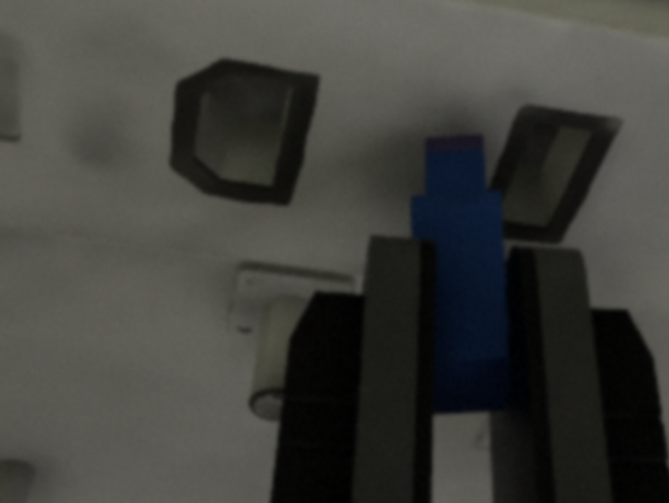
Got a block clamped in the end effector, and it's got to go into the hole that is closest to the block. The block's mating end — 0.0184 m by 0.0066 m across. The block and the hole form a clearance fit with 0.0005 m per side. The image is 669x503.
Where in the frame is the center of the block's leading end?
(459,188)

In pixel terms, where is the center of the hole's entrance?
(542,179)

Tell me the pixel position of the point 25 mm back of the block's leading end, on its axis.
(466,380)

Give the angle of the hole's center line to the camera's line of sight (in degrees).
49.9 degrees

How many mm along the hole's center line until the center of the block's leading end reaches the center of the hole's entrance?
3.0 mm

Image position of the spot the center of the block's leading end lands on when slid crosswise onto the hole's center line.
(544,198)

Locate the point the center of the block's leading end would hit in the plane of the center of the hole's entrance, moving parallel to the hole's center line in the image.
(459,169)

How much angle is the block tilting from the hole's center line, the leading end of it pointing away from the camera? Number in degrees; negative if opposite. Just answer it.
0.7

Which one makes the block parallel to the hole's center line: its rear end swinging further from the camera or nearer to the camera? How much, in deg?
Further, 0.7 degrees

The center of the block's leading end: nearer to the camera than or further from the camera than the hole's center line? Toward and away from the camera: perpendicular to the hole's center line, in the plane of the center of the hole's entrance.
Nearer

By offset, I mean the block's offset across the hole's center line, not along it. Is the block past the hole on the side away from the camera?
No

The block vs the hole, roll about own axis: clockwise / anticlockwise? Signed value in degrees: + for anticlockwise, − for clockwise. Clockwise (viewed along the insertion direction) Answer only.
17.7

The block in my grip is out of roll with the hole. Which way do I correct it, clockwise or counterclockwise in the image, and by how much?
Clockwise, by 17.7°.

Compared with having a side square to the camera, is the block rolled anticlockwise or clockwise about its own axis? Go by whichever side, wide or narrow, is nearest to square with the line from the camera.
Anticlockwise

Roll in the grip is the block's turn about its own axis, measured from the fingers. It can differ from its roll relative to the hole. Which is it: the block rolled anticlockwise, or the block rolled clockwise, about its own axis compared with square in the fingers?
Anticlockwise

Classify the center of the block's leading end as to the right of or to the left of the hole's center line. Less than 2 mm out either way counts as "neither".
Left

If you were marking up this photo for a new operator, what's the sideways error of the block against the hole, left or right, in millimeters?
Left, 10.1 mm
